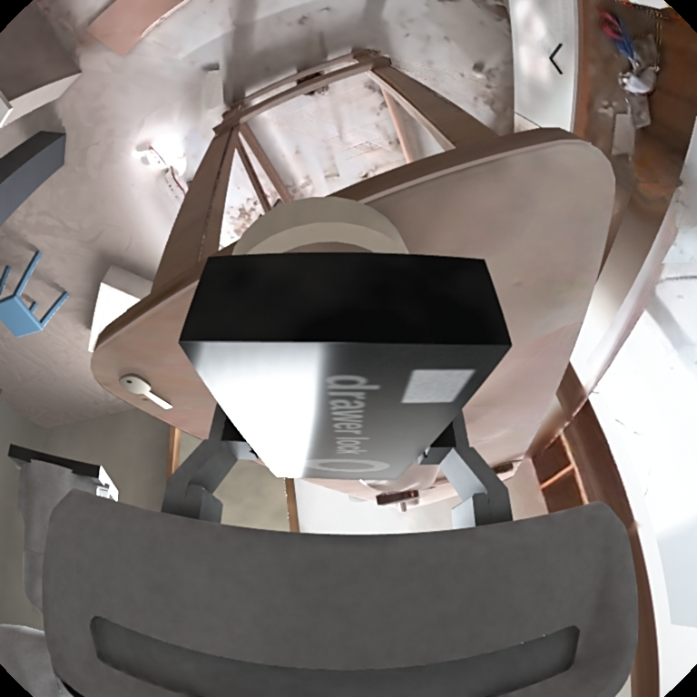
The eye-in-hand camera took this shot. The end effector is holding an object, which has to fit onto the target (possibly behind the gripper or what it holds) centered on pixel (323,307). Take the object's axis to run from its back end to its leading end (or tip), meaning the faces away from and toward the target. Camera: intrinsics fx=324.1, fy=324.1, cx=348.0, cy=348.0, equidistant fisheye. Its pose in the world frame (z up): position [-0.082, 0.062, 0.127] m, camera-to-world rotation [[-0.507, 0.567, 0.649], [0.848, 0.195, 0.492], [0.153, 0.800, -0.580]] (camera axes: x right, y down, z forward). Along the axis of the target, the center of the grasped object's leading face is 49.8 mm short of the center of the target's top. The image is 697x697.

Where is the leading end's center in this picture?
(334, 402)
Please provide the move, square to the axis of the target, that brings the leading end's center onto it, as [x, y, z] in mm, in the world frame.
[0.0, 1.7, 0.0]
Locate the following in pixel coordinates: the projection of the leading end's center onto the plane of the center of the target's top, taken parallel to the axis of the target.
(320, 306)
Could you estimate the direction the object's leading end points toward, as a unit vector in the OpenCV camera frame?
[0.01, -0.86, 0.52]
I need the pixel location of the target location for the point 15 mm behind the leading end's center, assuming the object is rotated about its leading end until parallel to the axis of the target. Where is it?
(339, 439)
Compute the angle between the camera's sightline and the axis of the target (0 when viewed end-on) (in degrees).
47 degrees
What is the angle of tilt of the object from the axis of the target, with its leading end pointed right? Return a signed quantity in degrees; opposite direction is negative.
9
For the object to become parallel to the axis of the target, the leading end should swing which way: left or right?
left
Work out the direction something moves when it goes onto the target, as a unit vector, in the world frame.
[0.00, 0.00, -1.00]
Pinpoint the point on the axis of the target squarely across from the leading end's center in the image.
(338, 402)
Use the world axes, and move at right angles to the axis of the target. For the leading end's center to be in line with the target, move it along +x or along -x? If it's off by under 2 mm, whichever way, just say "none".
none
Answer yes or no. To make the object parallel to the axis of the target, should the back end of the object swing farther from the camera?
no
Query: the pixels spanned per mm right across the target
2.1
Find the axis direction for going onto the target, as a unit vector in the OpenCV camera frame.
[-0.15, -0.80, 0.58]
